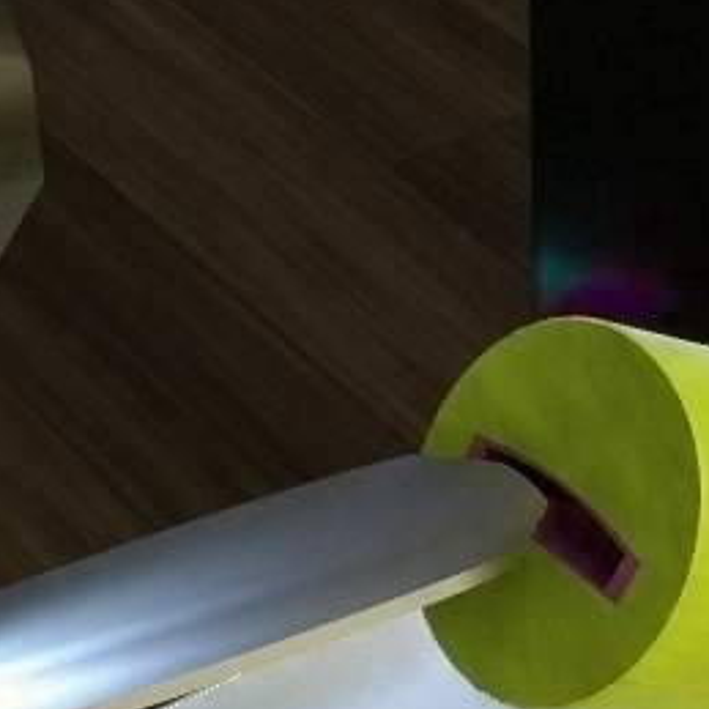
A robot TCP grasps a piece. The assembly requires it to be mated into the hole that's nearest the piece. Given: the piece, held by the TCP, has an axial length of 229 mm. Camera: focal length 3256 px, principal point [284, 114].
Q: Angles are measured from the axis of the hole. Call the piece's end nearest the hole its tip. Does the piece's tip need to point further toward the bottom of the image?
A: Yes
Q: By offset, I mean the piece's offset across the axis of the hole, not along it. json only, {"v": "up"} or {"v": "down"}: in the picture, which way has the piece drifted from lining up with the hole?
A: {"v": "up"}
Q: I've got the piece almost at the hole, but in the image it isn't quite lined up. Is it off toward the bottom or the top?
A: top
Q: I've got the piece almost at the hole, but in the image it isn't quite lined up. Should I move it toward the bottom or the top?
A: bottom
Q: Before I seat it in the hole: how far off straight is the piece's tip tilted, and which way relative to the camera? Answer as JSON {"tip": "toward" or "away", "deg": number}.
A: {"tip": "toward", "deg": 9.1}
